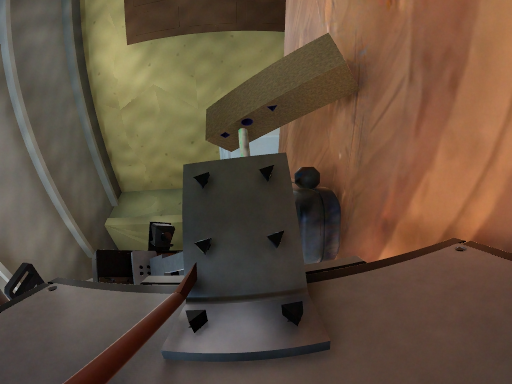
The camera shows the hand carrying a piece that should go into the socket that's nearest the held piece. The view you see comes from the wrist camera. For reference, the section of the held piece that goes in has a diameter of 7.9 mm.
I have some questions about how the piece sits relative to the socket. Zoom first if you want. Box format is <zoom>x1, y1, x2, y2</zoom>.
<zoom>190, 90, 290, 190</zoom>
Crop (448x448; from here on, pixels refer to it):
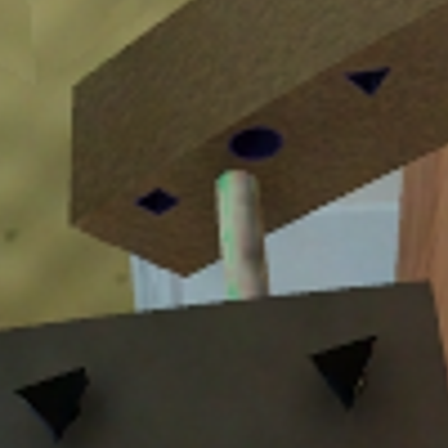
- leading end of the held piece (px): x=236, y=182
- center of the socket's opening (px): x=255, y=143
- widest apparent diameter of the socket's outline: 48 px
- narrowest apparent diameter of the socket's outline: 28 px
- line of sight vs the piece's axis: 53 degrees
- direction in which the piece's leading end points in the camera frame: [-0.10, -0.92, 0.37]
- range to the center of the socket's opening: 19.2 cm
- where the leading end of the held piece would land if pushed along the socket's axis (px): x=234, y=150
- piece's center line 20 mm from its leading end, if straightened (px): x=244, y=275
